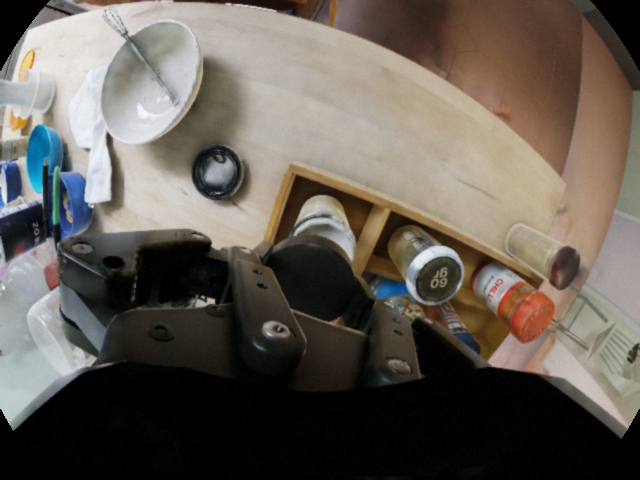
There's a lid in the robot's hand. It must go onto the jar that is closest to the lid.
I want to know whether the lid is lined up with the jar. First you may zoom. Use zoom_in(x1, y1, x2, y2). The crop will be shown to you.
zoom_in(240, 170, 410, 340)
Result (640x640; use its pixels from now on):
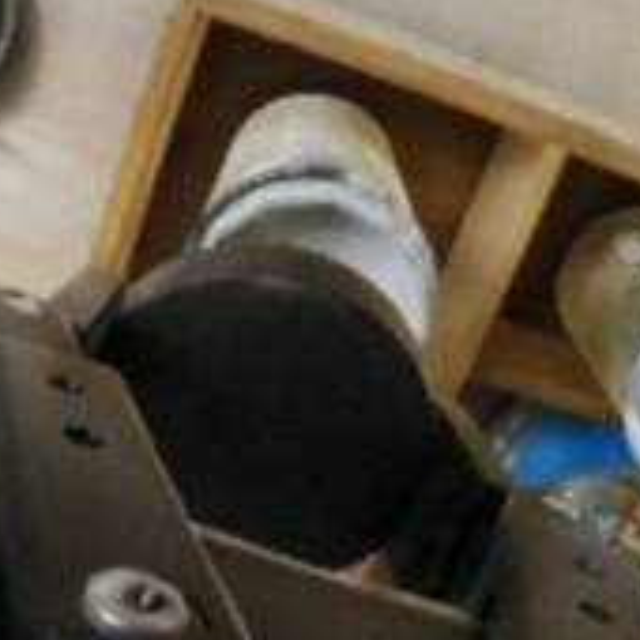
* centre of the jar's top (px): (306, 314)
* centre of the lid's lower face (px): (257, 405)
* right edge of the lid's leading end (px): (429, 416)
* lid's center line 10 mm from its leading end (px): (253, 440)
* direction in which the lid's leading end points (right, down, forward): [0.02, -0.34, 0.94]
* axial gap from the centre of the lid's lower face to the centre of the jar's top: 33.4 mm
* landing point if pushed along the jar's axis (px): (268, 317)
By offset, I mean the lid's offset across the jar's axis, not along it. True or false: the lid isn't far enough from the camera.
False
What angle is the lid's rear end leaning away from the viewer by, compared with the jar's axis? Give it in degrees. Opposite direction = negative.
+1
